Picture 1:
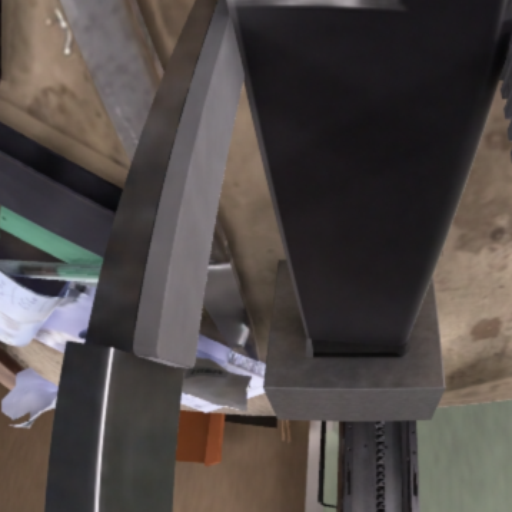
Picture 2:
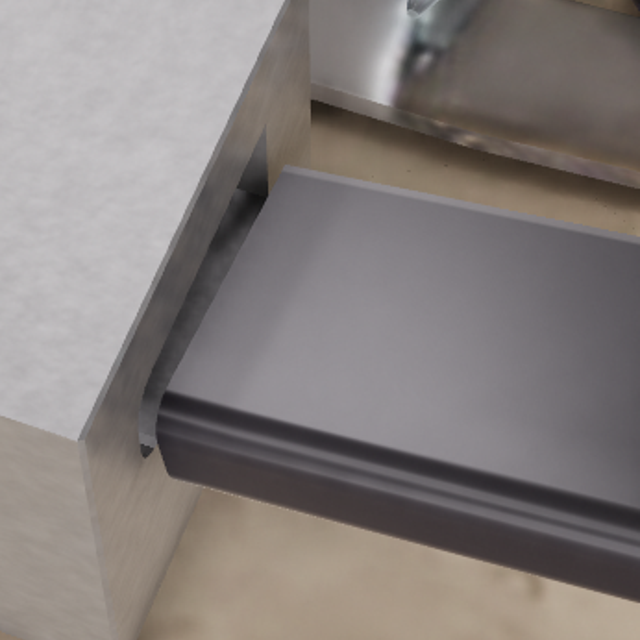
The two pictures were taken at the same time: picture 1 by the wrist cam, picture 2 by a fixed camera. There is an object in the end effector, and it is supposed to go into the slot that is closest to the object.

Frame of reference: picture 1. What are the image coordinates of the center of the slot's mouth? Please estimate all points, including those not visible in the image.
[358, 339]

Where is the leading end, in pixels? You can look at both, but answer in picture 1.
[359, 325]

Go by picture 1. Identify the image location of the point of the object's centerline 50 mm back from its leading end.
[362, 273]

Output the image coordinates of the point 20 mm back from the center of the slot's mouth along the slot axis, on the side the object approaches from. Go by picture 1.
[358, 314]

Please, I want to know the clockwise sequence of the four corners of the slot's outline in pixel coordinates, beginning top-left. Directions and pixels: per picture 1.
[308, 321], [408, 321], [411, 357], [305, 357]

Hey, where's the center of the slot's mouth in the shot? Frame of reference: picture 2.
[205, 297]

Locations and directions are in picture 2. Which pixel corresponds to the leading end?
[230, 327]

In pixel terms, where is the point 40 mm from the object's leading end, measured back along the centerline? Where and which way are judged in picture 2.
[533, 398]

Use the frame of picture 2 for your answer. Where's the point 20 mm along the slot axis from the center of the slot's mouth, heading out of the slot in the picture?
[356, 345]

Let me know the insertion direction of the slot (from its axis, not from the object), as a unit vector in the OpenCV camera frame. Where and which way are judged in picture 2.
[-0.91, -0.29, 0.28]

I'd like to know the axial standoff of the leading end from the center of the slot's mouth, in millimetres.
3 mm

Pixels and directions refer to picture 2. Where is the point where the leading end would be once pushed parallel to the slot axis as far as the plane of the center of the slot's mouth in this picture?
[205, 319]

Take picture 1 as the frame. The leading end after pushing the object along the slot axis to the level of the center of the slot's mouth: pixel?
[359, 329]

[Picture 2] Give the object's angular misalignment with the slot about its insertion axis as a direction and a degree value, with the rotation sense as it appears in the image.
clockwise 4.4 deg

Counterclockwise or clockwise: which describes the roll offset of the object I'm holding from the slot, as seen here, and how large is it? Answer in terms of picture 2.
Clockwise, 4.4°.

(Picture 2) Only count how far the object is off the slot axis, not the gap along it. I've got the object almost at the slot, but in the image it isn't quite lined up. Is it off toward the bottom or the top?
bottom

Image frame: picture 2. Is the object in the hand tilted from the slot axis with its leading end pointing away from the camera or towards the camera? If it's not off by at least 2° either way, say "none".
Away

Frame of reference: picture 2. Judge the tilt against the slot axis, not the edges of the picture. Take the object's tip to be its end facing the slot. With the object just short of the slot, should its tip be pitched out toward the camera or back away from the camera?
Out toward the camera

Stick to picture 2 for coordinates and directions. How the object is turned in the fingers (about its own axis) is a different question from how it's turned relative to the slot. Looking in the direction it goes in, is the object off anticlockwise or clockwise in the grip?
clockwise

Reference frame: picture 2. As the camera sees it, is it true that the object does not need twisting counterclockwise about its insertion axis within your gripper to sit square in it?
No

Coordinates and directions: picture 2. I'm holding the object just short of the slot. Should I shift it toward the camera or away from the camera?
I should shift it toward the camera.

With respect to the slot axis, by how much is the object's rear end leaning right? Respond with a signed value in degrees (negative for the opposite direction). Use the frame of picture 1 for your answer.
1.2

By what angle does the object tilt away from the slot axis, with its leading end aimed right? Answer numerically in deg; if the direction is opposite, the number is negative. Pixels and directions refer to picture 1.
-1.2
